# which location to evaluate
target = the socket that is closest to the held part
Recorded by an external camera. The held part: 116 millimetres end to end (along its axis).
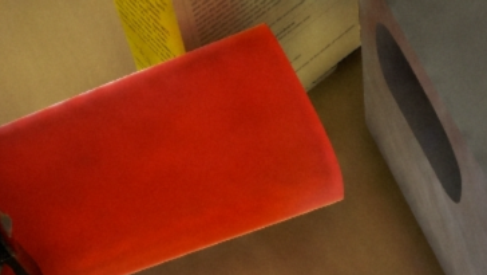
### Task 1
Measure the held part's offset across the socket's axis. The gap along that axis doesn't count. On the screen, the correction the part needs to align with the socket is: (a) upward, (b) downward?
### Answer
(b) downward
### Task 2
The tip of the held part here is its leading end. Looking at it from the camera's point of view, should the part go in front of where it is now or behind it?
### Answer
front
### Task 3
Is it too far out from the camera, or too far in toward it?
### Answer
Too far out from the camera, 5 mm.
